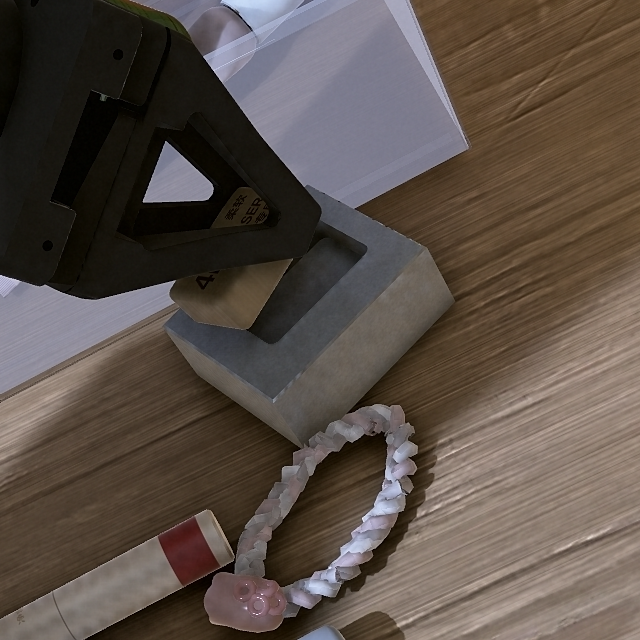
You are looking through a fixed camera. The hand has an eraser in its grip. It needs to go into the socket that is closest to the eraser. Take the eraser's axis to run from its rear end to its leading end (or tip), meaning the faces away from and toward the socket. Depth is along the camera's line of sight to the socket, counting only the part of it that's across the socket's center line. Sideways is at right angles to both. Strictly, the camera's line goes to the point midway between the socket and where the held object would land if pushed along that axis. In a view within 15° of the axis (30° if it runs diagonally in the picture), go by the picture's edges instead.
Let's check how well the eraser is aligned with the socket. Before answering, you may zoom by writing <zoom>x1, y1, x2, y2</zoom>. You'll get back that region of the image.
<zoom>100, 170, 410, 480</zoom>
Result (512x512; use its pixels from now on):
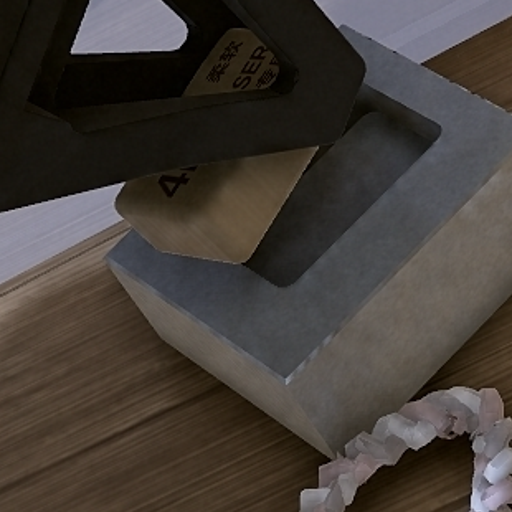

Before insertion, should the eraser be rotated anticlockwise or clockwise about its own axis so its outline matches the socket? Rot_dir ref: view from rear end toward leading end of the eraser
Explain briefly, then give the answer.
Across its leading end, its midline runs from x=201, y=261 to x=317, y=76
Matched to the socket, that would run from x=187, y=256 to x=331, y=80
So it's rolled about 13° anticlockwise
So: clockwise

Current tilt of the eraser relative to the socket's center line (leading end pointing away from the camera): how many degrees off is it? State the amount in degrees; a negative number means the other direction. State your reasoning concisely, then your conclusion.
Leading end at x=260, y=168
10 mm back along its center line: x=223, y=132
If it were straight, that would be at x=235, y=129
The difference has a component of 5.1 px further from the camera
At about 3.88 px/mm, that's 5.1 / 3.88 = 1.3 mm
Its rear end leans asin(1.3 / 10) = 7° that way, so its leading end points nearer to the camera
So: -7

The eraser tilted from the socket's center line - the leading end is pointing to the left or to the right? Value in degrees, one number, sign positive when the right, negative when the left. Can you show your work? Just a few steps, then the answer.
Leading end at x=260, y=168
10 mm back along its center line: x=223, y=132
If it were straight, that would be at x=235, y=129
The difference has a component of 11.0 px to the left
At about 6.04 px/mm, that's 11.0 / 6.04 = 1.8 mm
Its rear end leans asin(1.8 / 10) = 10° that way, so its leading end points to the right
So: +10

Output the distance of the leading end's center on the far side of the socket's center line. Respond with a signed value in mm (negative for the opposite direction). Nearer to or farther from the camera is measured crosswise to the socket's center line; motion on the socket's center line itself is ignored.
-2.5

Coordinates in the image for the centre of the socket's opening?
x=320, y=181

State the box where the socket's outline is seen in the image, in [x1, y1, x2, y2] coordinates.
[194, 77, 447, 292]

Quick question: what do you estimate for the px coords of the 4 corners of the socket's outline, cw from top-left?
x=194, y=233, x=353, y=77, x=447, y=129, x=284, y=292

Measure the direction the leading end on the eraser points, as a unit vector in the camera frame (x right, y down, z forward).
[0.58, 0.58, 0.58]

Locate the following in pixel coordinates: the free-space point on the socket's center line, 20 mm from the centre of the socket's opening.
x=272, y=105

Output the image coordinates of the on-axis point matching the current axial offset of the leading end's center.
x=292, y=136

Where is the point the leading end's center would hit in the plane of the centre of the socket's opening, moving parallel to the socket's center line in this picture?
x=288, y=212
